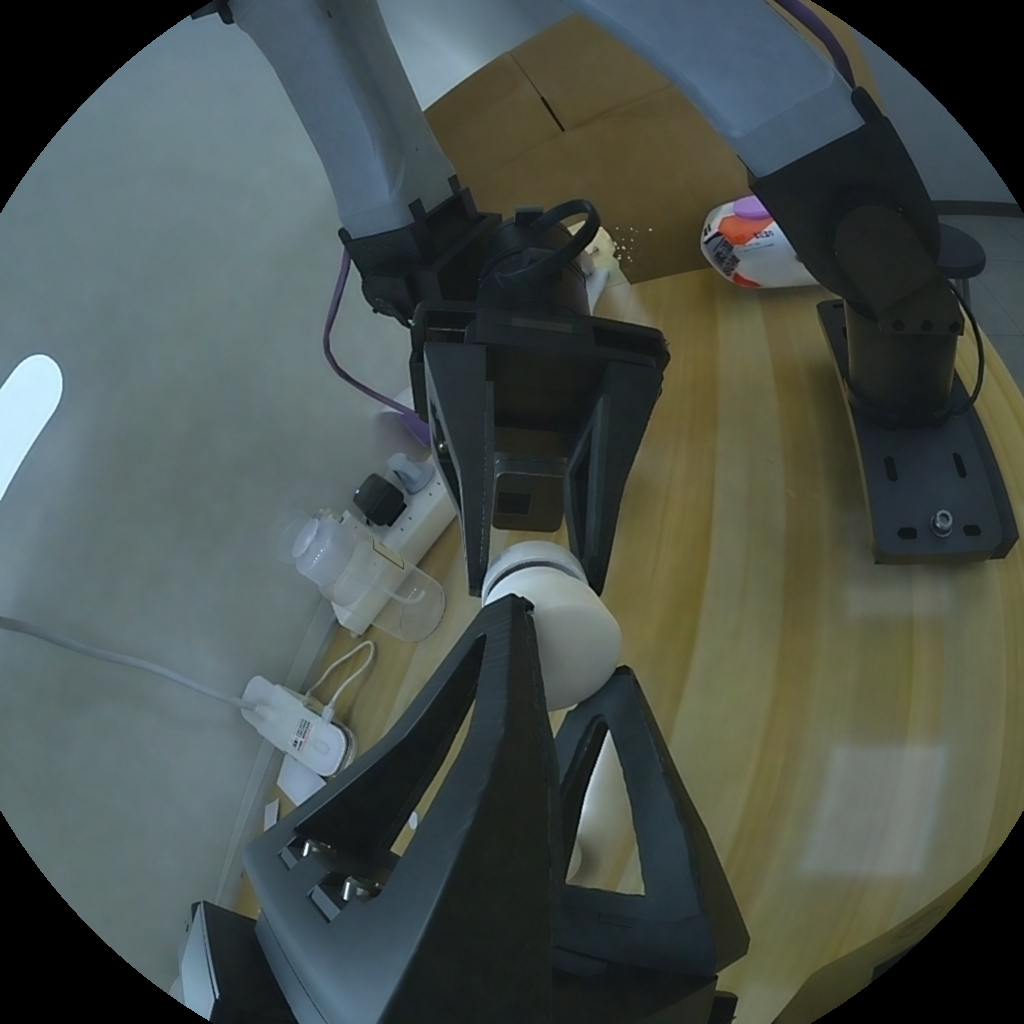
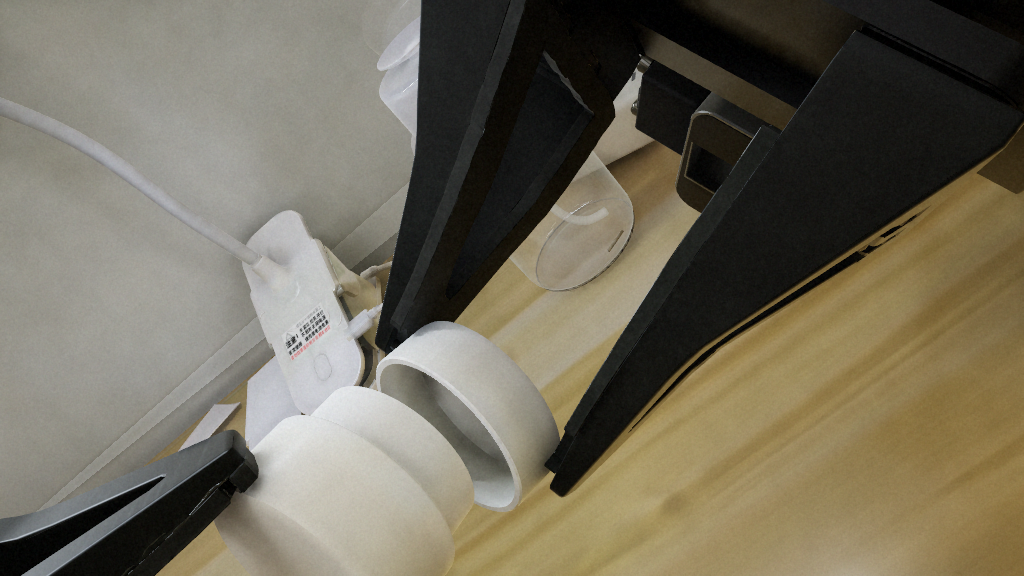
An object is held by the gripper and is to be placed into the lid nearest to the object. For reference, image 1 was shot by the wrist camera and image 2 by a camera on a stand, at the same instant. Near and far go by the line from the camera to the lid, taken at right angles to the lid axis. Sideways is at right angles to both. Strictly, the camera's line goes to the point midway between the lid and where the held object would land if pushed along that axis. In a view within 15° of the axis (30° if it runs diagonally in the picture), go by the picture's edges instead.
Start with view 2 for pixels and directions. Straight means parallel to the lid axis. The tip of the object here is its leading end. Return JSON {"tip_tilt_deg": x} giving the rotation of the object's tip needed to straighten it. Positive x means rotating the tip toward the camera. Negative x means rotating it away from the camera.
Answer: {"tip_tilt_deg": 8.0}

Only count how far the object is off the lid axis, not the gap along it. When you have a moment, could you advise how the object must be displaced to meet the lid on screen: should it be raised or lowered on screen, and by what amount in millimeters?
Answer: Lowered, 3.1 mm

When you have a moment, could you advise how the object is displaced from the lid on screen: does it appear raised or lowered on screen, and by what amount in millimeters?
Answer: Raised, 3.1 mm

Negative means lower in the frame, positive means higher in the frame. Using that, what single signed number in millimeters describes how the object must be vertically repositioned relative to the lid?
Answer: -3.1 mm

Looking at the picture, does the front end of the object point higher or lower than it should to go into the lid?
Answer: higher

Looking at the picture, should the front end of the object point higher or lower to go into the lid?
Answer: lower

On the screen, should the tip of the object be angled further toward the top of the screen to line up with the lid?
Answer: No

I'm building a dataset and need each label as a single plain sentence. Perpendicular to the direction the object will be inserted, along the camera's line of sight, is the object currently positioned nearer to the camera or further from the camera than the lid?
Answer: It is positioned nearer to the camera.

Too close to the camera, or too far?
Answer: Too close.
